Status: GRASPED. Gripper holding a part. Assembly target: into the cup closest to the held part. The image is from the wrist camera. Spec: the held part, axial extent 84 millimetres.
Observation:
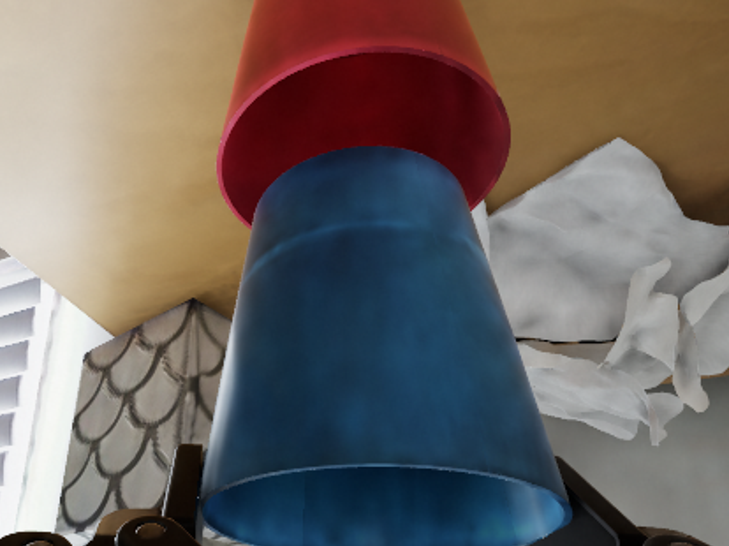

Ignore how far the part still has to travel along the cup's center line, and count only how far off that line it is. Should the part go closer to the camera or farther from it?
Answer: Closer
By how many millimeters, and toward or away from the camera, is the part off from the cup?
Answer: 7.9 mm away from the camera.
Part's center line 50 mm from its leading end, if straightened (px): (365,385)
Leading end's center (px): (356,221)
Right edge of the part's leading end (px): (465,210)
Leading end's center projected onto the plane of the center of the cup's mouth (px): (354,191)
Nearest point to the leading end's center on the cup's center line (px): (358,202)
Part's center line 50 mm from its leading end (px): (364,384)
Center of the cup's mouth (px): (356,171)
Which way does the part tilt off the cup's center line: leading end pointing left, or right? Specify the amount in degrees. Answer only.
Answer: 0.0°
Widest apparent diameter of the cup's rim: 285 px
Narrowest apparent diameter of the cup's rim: 198 px
